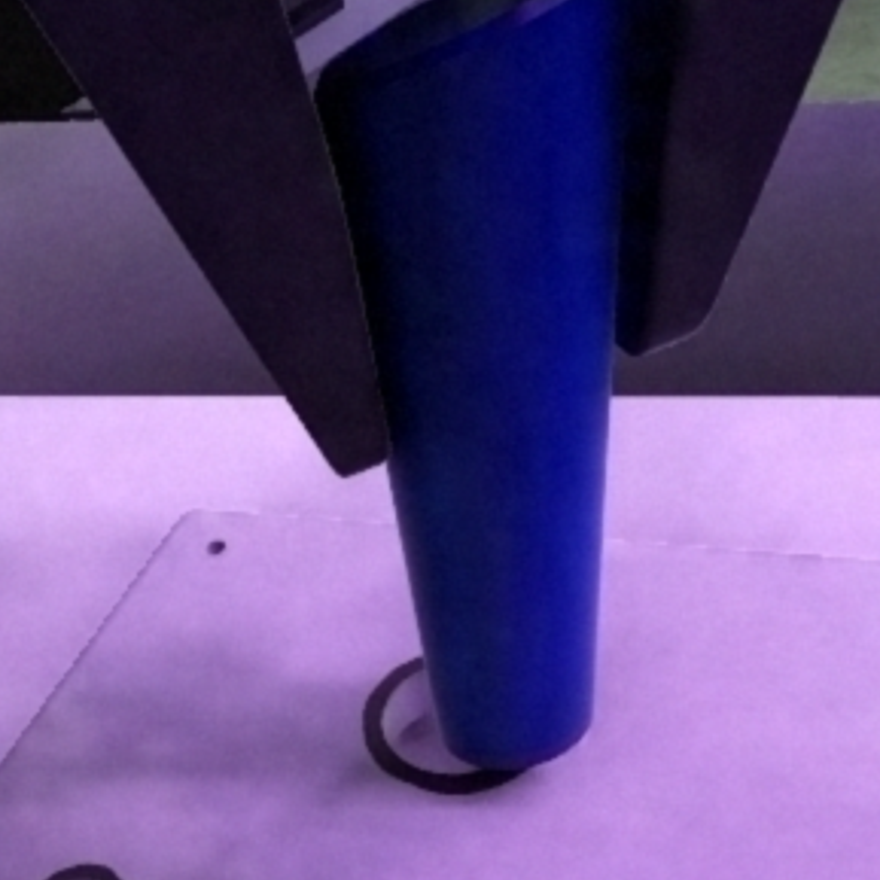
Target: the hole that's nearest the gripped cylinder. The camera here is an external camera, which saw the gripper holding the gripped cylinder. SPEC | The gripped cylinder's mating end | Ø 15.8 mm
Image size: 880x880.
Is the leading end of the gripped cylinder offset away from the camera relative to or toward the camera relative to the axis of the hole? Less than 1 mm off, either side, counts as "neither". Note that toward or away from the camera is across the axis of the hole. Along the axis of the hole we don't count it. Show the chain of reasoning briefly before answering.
Bottom at [512, 717], hole at [456, 714]
Gap along the axis ≈ 3.3 mm
Pushed straight in, it lands at [510, 737]
Its miss has a component of 23.2 px toward the camera
Scale that way ≈ 6.82 px/mm
Offset = 23.2 / 6.82 = 3.4 mm
So: Toward
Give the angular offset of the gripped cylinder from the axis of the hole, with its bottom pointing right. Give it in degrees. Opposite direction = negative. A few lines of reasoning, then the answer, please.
Bottom at [512, 717]
30 mm back along its center line: [492, 416]
If it were straight, that would be at [544, 420]
The difference has a component of 52.4 px left
At about 14.98 px/mm, that's 52.4 / 14.98 = 3.5 mm
Its back end leans asin(3.5 / 30) = 7° that way, so its bottom points right
So: 7
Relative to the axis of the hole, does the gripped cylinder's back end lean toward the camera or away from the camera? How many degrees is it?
Away, 3 deg
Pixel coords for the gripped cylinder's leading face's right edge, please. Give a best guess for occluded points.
[594, 709]
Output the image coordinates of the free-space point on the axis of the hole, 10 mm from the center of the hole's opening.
[456, 647]
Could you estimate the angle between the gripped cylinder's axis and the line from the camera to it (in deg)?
45 deg
